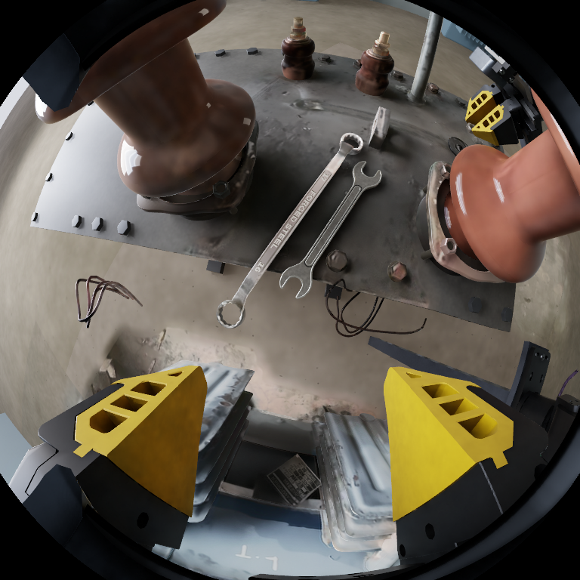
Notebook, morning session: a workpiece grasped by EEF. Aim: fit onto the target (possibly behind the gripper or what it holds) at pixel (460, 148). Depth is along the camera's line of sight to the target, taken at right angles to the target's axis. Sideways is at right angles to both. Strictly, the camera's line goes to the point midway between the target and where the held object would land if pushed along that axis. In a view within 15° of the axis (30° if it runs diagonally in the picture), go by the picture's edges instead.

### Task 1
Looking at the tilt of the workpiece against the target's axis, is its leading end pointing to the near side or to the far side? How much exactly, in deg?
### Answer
Can't tell exactly from this view: somewhere between 13 deg to the near side and 15 deg to the far side. I'd look again from closer, or from another side.

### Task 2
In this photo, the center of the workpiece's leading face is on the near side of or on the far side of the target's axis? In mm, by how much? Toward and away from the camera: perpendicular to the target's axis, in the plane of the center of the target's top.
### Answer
Can't tell exactly from this view: probably between 7.0 mm to the far side and 20.0 mm to the far side. I'd look again from closer, or from another side.

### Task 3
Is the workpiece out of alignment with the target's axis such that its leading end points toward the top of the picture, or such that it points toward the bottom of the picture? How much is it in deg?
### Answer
Hard to tell from this view: somewhere between 18 deg up and 11 deg down. I'd look again from closer, or from another side.

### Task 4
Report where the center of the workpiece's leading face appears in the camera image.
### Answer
(470, 129)

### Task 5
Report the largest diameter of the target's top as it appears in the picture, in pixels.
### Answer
30

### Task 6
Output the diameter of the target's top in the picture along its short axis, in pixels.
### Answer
15

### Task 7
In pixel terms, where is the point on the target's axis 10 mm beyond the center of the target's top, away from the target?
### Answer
(463, 144)

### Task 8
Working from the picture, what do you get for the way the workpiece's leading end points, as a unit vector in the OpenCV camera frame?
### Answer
[0.12, 0.04, 0.99]

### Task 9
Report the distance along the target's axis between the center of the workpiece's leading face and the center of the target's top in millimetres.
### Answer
31.2 mm

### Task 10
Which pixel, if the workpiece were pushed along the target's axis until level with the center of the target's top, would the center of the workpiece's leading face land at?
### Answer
(459, 140)

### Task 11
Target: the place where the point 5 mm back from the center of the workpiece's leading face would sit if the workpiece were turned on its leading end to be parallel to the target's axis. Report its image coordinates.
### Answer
(472, 127)
